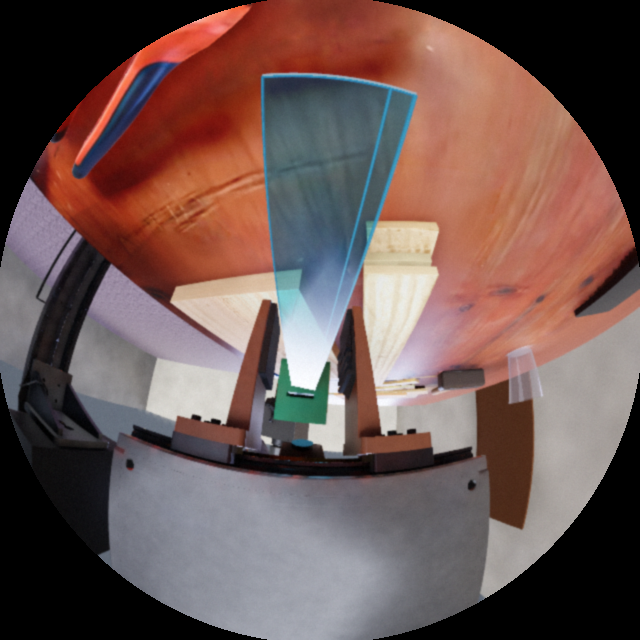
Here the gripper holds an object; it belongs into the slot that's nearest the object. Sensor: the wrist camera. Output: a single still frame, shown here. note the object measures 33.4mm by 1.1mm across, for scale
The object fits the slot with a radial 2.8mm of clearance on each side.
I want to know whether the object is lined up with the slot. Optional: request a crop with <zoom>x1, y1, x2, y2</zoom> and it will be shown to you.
<zoom>250, 350, 350, 450</zoom>
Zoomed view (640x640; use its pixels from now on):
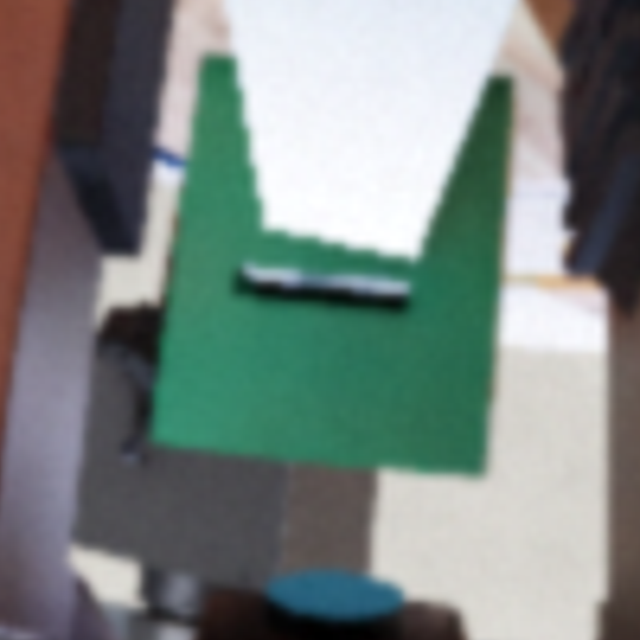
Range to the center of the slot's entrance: 31.9 cm
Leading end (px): [341, 240]
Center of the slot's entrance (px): [320, 289]
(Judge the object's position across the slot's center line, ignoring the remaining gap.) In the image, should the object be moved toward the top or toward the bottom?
Bottom
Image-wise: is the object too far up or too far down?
Too far up
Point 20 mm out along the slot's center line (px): [306, 277]
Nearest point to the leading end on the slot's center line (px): [318, 287]
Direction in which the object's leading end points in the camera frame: [-0.09, 0.46, 0.88]
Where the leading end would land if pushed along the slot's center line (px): [342, 242]
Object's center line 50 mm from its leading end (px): [345, 193]
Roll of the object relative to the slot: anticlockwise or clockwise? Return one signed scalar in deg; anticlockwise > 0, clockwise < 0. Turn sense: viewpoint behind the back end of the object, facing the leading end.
-6
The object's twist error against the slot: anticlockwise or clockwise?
The twist error is clockwise.
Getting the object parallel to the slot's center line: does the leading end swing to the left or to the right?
Right
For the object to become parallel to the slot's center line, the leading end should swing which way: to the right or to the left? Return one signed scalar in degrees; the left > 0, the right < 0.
-8
